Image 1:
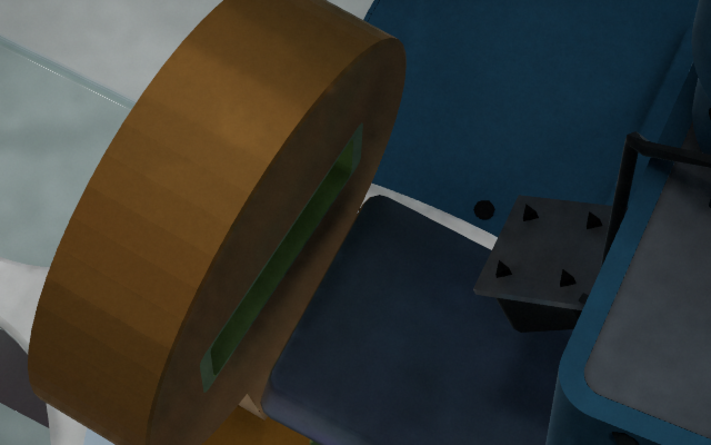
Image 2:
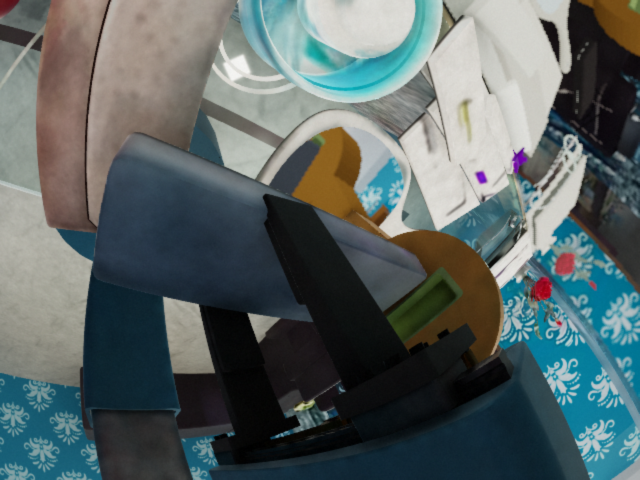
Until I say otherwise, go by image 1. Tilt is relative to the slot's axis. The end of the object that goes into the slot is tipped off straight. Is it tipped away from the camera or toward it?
toward

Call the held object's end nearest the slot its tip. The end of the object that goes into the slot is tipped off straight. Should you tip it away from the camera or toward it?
away

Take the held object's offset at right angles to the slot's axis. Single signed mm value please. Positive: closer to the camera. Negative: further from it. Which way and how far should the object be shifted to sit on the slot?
20.7

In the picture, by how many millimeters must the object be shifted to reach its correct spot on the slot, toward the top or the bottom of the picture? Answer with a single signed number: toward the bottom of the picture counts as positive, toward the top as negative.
-5.3 mm

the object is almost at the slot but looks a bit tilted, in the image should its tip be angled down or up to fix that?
its tip should be angled up.

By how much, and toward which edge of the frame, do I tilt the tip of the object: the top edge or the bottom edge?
2.4° toward the top edge

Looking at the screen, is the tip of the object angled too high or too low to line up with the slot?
Too low
